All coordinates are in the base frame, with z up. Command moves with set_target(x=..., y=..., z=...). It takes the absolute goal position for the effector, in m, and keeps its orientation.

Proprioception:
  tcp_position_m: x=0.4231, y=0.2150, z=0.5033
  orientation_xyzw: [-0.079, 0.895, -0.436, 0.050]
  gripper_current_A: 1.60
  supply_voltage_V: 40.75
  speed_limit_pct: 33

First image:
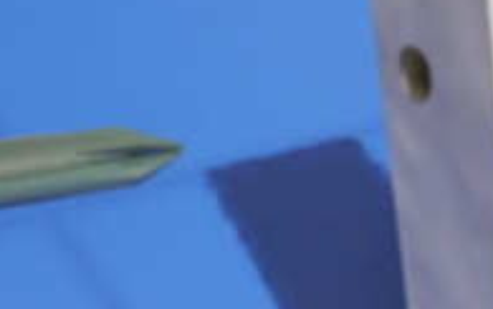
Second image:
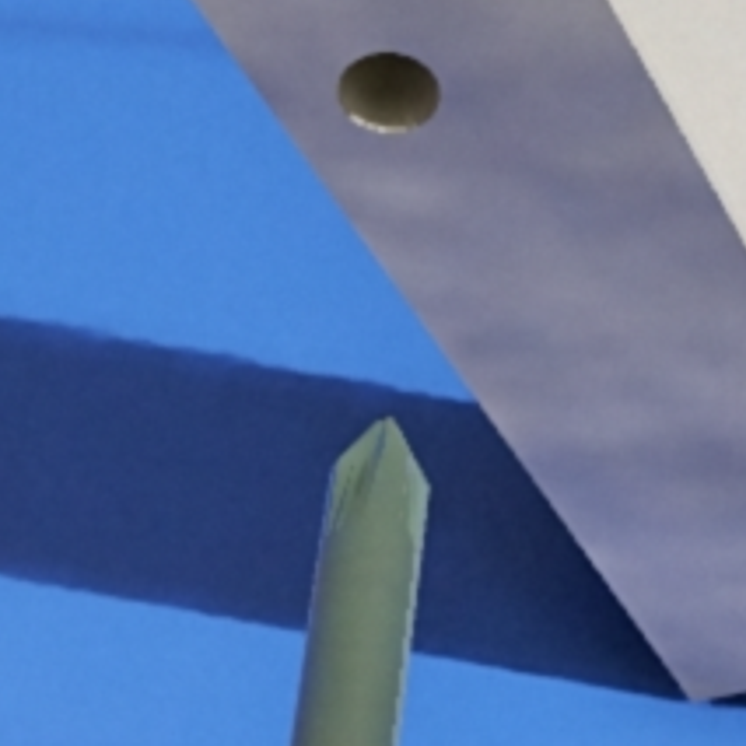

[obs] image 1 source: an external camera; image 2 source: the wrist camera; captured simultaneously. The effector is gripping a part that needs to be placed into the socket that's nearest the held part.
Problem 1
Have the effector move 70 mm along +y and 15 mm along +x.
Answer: set_target(x=0.4381, y=0.2850, z=0.5033)

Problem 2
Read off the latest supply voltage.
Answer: 40.75 V
